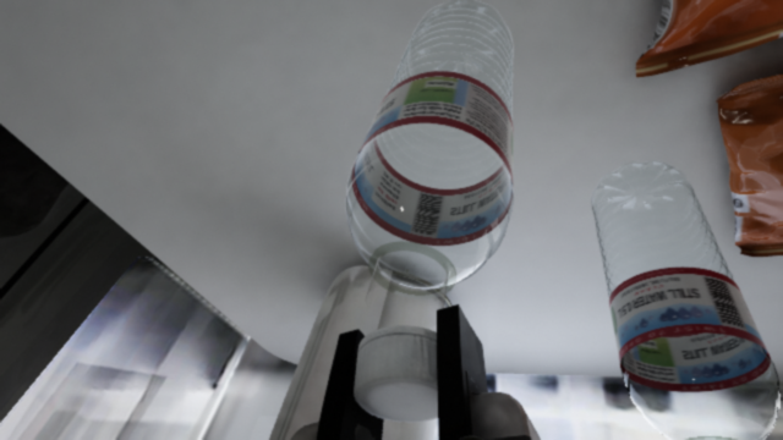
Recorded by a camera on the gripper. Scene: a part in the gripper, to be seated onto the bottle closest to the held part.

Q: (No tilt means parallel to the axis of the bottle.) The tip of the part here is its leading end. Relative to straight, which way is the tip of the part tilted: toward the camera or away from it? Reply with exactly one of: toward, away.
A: away
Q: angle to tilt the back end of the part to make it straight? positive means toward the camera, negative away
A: -6°
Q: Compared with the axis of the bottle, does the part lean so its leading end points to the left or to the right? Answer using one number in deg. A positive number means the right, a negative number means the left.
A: -8
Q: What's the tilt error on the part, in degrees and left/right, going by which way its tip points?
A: 8° left
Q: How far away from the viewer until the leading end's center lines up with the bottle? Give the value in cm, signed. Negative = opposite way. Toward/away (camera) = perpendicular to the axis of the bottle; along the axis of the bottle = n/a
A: -0.48
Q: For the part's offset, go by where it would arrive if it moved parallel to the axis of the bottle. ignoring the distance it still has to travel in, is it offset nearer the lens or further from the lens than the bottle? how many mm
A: further from the lens, 4.8 mm
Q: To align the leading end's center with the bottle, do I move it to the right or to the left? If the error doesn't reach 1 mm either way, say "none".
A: left
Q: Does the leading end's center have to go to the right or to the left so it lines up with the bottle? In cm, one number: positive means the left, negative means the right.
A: 0.34
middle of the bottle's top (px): (411, 274)
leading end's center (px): (405, 353)
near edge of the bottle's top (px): (416, 246)
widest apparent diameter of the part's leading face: 96 px
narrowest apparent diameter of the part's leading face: 51 px
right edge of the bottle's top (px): (455, 284)
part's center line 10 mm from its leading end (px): (404, 385)
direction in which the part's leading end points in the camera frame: [0.06, -0.66, 0.75]
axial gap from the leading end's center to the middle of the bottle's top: 2.50 cm
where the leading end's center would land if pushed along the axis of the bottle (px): (419, 284)
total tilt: 10 degrees
